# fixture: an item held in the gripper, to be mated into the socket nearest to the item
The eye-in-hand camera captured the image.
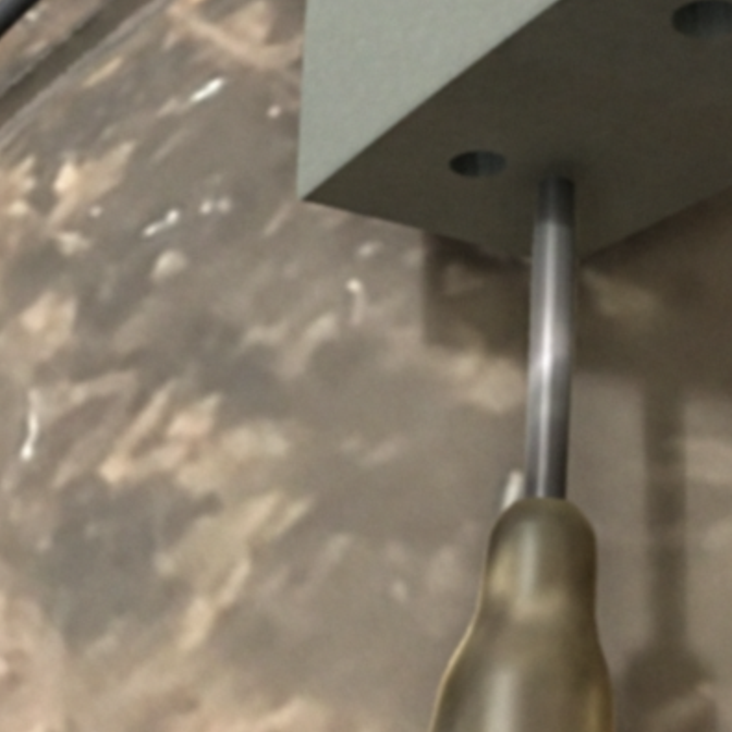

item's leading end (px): [556, 180]
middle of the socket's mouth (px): [478, 164]
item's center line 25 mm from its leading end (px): [552, 388]
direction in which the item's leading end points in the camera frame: [0.04, -0.96, 0.28]

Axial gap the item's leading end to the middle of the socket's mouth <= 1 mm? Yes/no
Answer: yes
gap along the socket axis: 0.8 mm
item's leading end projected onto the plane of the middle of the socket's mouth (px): [556, 173]

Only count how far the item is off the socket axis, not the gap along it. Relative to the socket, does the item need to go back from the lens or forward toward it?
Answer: Forward toward the lens, 2.9 mm.

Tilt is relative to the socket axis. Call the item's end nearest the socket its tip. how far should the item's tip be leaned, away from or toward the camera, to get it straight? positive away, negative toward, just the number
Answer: -6°

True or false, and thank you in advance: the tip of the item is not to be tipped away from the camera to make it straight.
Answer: True

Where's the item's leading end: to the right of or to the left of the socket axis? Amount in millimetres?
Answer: 8.5 mm right

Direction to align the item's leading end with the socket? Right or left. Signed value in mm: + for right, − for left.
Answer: -8.5
